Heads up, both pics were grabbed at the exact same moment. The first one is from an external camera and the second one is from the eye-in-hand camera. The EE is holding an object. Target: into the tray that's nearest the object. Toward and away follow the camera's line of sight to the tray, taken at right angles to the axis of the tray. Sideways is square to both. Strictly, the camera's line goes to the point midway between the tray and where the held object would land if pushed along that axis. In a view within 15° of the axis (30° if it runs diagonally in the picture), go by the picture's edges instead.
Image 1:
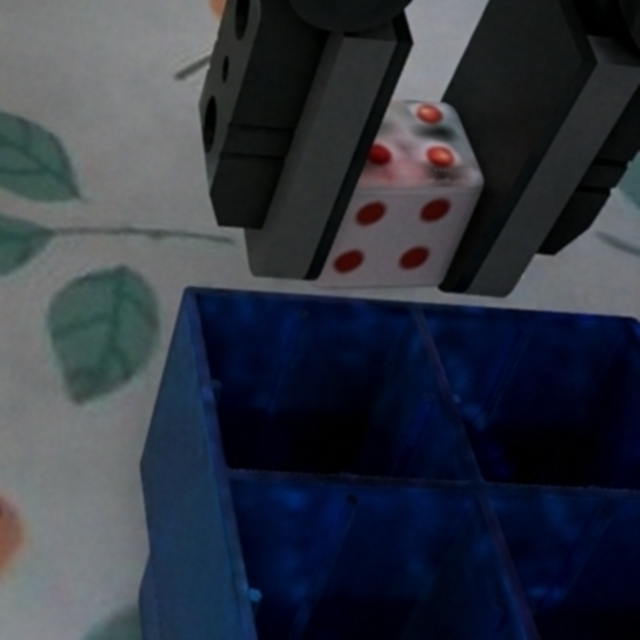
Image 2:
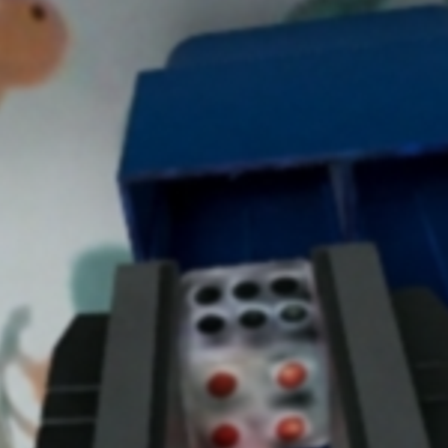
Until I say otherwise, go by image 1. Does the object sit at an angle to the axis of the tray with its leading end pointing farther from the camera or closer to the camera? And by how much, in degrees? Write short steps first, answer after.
If it were straight, the object would be seen about 52° from end-on
It's seen about 52° from end-on
Its tail end leans 52 - 52 = 0°
So: 0°
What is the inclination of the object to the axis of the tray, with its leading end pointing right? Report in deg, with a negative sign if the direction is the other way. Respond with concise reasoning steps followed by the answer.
Leading end at [362, 249]
10 mm back along its center line: [386, 182]
If it were straight, that would be at [385, 182]
The difference has a component of 0.8 px right
At about 9.16 px/mm, that's 0.8 / 9.16 = 0.1 mm
Its tail end leans asin(0.1 / 10) = 1° that way, so its leading end points left
So: -1
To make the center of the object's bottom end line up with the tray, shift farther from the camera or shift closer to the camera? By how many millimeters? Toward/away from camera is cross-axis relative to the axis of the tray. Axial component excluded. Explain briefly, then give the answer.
Image 1: leading end at [362, 249], tray at [326, 381]
Image 2: leading end at [249, 314], tray at [244, 259]
Let g be the gap along the axis, d the offset away from image 1's camera, and s the offset to the right in image 1
s ≈ -1.3 mm
In image 1 it looks 15.9 mm out along the axis: 0.73 g + 0.69 d = 15.9
In image 2 it looks 6.8 mm out along the axis: 0.58 g - 0.76 d + 0.29 s = 6.8
Solving: g = 17.8 mm, d = 4.2 mm
So: 4.2 mm closer
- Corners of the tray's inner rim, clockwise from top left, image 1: [195, 293], [413, 306], [472, 480], [226, 468]
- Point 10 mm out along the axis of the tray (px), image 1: [347, 323]
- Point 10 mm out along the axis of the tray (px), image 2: [246, 303]
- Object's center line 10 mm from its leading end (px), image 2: [252, 371]
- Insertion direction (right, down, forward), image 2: [0.07, -0.53, 0.84]
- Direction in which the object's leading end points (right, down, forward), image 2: [0.06, -0.54, 0.84]
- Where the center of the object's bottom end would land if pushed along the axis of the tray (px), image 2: [245, 233]
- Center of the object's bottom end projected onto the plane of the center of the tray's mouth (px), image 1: [324, 355]
